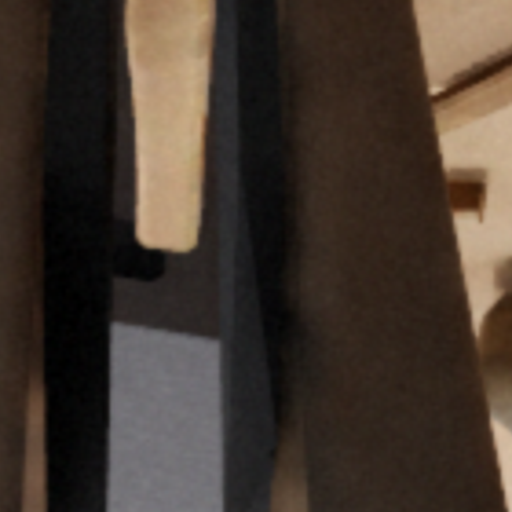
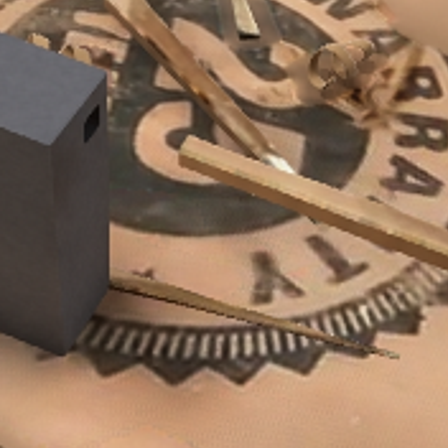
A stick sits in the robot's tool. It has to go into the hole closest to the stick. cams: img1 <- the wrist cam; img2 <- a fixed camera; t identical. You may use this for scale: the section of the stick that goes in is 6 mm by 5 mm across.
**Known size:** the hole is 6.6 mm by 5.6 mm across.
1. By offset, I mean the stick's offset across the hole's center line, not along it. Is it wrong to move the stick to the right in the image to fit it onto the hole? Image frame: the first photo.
Yes
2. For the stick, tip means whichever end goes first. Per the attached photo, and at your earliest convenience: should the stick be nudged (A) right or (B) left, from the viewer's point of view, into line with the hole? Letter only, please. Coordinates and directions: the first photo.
B
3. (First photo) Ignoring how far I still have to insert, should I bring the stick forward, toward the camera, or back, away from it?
I should bring it back.
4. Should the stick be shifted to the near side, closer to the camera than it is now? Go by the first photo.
No
